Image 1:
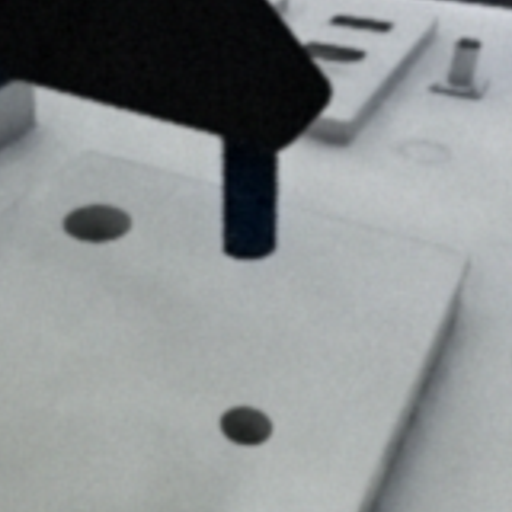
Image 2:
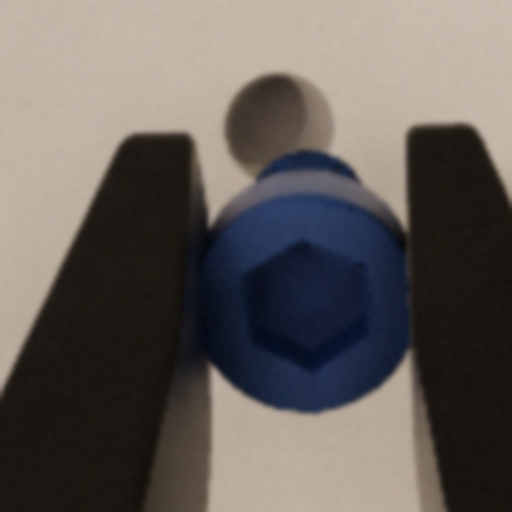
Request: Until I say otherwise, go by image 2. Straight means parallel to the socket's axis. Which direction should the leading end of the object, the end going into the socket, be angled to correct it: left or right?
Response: left

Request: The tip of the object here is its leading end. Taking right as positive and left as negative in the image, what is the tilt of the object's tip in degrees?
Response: 9°

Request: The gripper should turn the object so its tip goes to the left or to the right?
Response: So the tip goes to the left.

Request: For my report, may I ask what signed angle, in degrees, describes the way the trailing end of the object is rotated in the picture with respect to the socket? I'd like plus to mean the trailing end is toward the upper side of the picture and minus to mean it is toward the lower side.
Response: -4°

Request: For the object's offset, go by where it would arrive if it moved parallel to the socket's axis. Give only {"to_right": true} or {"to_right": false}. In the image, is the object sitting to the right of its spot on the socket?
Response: {"to_right": false}

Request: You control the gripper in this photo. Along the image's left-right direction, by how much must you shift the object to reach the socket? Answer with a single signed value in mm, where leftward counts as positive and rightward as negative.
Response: -3.4 mm

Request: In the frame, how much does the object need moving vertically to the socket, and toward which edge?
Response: 2.3 mm, toward the top edge

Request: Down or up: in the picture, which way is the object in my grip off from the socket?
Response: down

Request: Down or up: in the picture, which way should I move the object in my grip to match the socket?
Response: up
